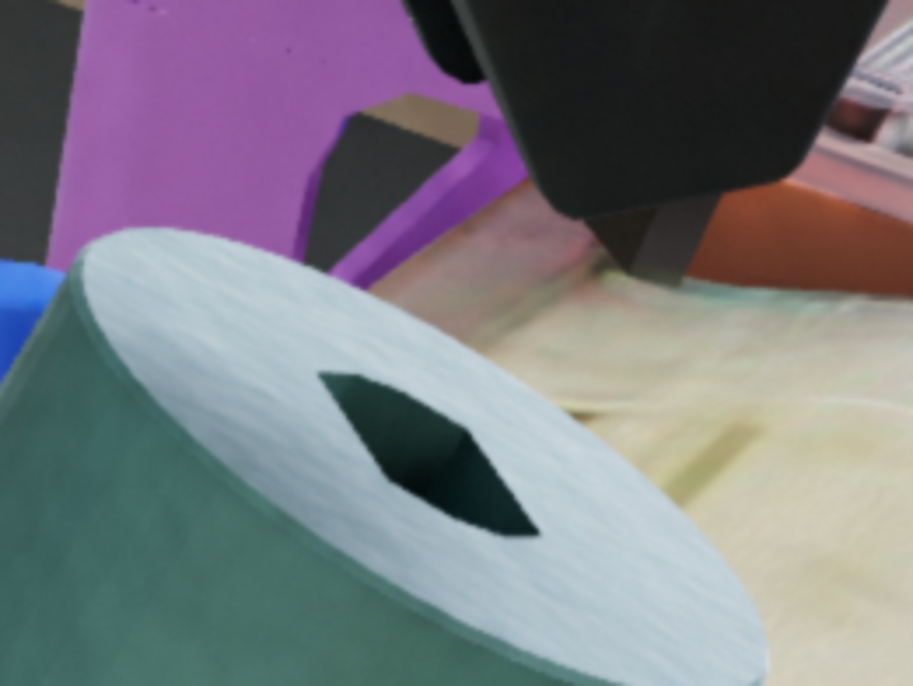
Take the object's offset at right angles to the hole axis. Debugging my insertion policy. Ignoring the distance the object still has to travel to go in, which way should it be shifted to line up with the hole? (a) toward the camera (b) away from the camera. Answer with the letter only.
a

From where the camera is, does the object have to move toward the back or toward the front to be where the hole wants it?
front

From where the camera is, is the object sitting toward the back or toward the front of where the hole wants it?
back

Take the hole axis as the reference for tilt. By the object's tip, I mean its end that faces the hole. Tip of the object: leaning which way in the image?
Right

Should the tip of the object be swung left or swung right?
It should be swung left.

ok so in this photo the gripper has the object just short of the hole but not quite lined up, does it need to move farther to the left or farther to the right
farther to the left

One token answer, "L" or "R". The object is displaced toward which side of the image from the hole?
R

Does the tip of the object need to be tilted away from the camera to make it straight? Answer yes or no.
no

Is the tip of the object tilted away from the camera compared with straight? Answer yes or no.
yes

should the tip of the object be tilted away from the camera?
no
